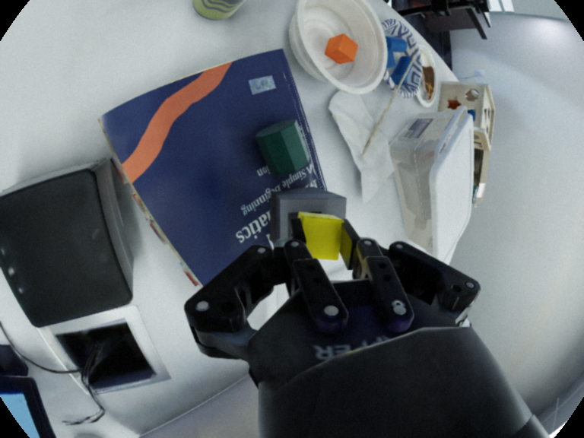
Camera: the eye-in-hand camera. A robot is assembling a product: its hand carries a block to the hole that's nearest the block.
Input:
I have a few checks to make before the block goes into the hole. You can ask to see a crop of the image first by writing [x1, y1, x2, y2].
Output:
[270, 170, 370, 270]
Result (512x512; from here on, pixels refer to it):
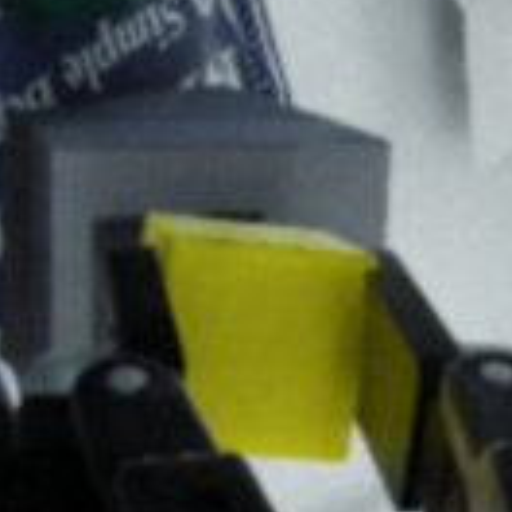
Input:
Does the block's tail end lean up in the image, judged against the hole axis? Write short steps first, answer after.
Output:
Leading end at (225, 313)
20 mm back along its center line: (249, 338)
If it were straight, that would be at (260, 351)
The difference has a component of 13.5 px up in the image
At about 6.6 px/mm, that's 13.5 / 6.6 = 2.0 mm
Its tail end leans asin(2.0 / 20) = 6° that way, so its leading end points down in the image
So: Yes
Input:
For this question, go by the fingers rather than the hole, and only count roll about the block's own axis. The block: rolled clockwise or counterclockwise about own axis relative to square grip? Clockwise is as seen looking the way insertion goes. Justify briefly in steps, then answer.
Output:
Across its leading end, its midline runs from (213, 402) to (237, 220)
Square in the fingers, that would run from (224, 403) to (226, 220)
So it's rolled about 7° clockwise
So: Clockwise
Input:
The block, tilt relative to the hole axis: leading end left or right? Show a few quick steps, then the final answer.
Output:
Leading end at (225, 313)
20 mm back along its center line: (249, 338)
If it were straight, that would be at (260, 351)
The difference has a component of 11.2 px left
At about 6.61 px/mm, that's 11.2 / 6.61 = 1.7 mm
Its tail end leans asin(1.7 / 20) = 5° that way, so its leading end points right
So: Right
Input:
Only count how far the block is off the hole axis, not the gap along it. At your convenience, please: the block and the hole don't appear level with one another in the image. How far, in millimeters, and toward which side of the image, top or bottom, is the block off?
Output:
Toward the top, 3.2 mm
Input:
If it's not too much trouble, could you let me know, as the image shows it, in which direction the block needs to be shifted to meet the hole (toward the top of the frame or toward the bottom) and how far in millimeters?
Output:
Toward the bottom of the frame, 3.2 mm
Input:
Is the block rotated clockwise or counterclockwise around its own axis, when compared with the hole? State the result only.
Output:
Clockwise
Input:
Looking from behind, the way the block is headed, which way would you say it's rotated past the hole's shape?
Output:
Clockwise.
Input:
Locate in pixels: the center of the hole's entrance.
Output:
(178, 300)
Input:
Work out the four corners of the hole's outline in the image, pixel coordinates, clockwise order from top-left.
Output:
(91, 217), (264, 212), (258, 378), (91, 388)
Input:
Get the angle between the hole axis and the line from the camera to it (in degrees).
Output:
20
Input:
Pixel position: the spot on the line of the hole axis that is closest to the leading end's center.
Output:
(203, 333)
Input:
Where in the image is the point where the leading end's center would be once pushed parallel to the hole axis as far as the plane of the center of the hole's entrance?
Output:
(198, 282)
